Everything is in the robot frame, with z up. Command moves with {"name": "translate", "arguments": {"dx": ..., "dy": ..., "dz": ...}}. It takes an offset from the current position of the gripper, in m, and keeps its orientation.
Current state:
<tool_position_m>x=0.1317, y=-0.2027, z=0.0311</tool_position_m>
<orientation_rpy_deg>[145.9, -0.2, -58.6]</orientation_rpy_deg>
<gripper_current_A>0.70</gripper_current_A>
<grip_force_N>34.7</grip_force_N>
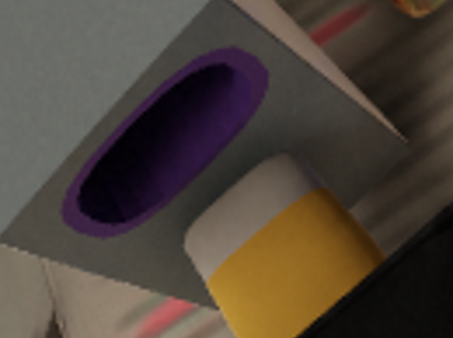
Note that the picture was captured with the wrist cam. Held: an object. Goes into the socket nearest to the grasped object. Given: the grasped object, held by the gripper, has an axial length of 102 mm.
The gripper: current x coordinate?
0.1317 m
